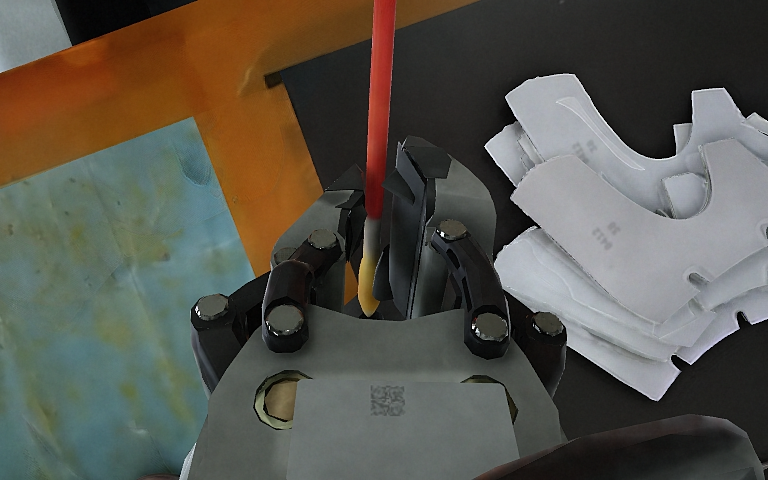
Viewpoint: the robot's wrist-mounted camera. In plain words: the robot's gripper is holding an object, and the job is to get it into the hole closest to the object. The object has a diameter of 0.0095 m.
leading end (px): [368, 317]
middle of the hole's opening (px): [370, 321]
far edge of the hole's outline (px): [368, 311]
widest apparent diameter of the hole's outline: 27 px
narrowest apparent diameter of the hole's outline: 21 px
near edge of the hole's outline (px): [372, 332]
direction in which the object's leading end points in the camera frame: [-0.06, 0.83, 0.55]
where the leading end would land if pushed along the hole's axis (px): [368, 318]
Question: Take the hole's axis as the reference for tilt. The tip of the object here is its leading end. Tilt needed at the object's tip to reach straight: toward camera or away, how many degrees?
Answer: Away, 7°
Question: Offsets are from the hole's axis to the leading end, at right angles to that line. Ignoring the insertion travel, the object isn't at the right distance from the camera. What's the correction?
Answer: Bring it closer to the camera.
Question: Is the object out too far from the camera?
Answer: Yes
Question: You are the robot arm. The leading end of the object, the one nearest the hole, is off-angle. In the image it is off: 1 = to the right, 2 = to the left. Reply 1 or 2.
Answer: 2
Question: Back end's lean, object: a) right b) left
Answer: a
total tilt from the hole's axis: 14 deg
